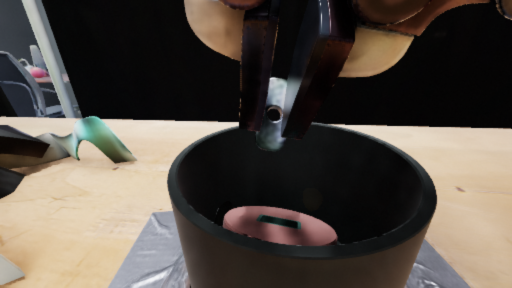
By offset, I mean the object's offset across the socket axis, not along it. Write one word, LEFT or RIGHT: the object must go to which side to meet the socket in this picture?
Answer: RIGHT
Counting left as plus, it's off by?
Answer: 7.0 mm
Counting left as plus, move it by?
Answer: -7.0 mm
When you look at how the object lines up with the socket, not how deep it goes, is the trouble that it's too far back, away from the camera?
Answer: No
